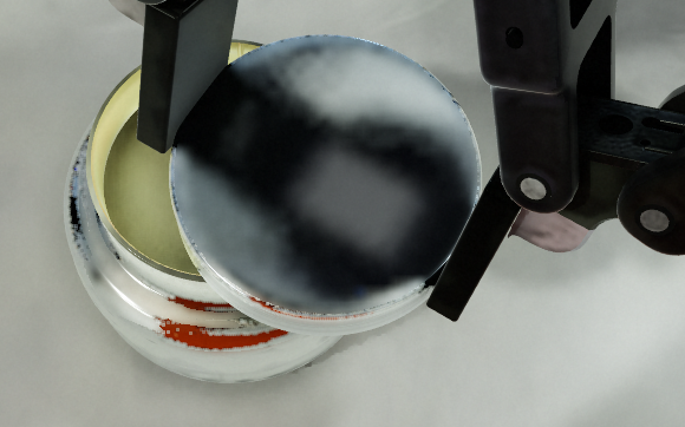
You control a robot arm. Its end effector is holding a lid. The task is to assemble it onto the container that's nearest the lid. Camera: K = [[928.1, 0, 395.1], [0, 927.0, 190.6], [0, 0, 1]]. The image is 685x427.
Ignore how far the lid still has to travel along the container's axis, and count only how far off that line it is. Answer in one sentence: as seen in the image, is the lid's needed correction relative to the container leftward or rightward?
Its needed correction is leftward.
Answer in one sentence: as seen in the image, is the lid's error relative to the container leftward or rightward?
Its error is rightward.
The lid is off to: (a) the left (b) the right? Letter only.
b
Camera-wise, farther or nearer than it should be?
Nearer
